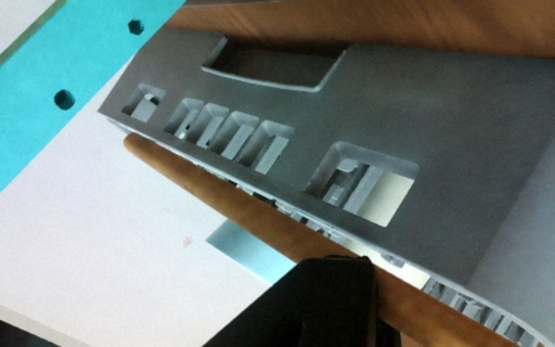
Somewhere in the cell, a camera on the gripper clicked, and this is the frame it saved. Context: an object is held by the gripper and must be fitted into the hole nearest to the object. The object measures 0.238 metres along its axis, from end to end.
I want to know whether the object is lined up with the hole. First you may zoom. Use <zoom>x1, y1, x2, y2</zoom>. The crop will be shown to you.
<zoom>10, 10, 180, 180</zoom>
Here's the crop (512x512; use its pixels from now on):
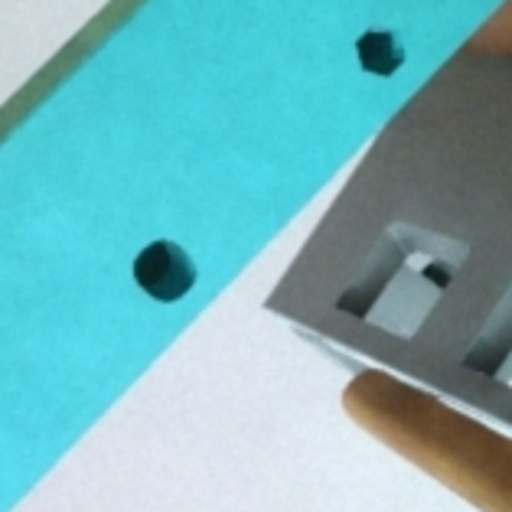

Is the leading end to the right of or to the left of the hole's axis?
Left

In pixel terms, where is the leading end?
(370, 398)

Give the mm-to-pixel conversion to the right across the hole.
6.0

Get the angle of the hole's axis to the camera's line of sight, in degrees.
14

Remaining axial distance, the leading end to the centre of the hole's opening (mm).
Unclear when looking along the axis: roughly 101 to 135 mm. A look from the side would settle it.

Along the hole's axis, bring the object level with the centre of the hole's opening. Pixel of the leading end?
(132, 273)

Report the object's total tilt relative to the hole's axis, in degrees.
1
